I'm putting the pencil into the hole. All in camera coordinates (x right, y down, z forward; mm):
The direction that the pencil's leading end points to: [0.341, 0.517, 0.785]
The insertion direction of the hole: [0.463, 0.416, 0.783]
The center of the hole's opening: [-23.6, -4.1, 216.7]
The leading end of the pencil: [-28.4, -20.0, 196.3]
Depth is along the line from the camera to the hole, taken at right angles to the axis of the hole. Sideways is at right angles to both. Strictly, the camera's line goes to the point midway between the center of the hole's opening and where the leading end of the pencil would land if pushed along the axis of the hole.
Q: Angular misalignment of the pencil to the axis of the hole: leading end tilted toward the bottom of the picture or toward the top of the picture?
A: Down
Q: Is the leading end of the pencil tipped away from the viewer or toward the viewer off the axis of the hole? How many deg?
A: Away, 2 deg
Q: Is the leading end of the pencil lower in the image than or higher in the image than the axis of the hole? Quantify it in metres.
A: Higher, 0.0086 m
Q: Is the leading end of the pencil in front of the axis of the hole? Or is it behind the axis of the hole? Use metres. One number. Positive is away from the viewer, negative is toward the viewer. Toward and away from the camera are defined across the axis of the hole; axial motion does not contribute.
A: -0.0020
